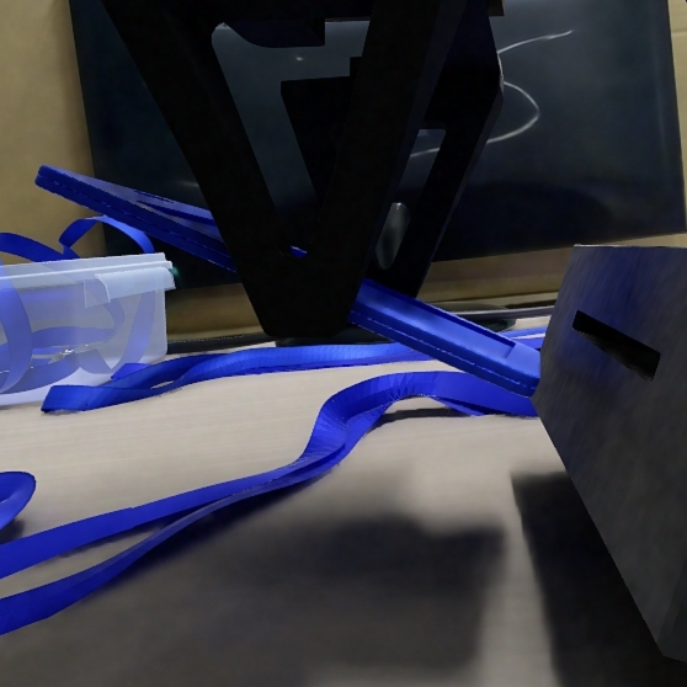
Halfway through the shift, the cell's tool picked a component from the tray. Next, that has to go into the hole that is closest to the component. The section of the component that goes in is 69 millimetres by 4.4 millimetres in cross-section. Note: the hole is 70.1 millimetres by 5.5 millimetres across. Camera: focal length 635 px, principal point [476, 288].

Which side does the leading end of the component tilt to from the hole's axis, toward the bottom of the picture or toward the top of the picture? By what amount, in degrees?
6° down

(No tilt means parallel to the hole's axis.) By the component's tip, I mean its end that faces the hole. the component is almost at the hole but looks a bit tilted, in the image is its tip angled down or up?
its tip is angled down.

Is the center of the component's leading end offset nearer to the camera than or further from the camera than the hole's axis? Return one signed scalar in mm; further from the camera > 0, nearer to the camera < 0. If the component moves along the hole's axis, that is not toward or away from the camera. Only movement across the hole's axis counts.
9.2

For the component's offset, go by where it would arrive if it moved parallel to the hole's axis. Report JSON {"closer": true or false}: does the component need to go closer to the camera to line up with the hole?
{"closer": true}

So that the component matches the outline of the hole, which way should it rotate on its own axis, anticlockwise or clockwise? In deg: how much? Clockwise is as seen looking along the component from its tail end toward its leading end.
2° clockwise

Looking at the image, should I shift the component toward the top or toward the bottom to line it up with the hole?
Shift it toward the top of the image.

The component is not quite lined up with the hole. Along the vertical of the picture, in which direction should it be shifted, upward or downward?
Upward

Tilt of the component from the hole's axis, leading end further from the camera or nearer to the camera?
nearer

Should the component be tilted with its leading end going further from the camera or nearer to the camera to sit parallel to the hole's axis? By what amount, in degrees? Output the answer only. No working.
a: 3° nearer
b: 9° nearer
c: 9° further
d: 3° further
c
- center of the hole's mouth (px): [605, 337]
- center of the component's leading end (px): [537, 371]
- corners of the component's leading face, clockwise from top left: [541, 352], [541, 379], [532, 401], [535, 366]
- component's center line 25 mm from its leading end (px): [441, 329]
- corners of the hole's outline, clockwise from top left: [577, 309], [661, 353], [651, 384], [571, 328]
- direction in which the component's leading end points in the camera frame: [0.92, 0.39, -0.10]
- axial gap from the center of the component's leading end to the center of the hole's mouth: 10.6 mm
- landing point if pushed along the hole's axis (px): [580, 384]
